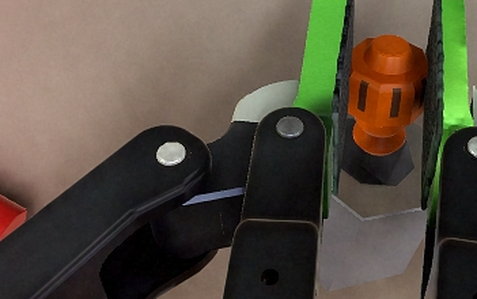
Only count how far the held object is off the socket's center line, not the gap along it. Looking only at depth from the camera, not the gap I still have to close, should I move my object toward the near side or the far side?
Toward the far side.

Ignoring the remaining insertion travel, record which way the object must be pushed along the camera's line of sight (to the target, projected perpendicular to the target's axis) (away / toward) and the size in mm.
Away, 3 mm

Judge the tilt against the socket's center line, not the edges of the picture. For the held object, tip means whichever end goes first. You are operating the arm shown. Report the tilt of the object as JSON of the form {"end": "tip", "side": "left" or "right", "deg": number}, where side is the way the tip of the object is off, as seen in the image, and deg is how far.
{"end": "tip", "side": "right", "deg": 12}

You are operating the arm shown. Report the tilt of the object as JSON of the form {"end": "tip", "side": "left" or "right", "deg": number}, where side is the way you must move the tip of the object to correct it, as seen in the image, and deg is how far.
{"end": "tip", "side": "left", "deg": 12}

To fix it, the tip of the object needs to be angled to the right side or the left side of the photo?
It needs to be angled to the left side.
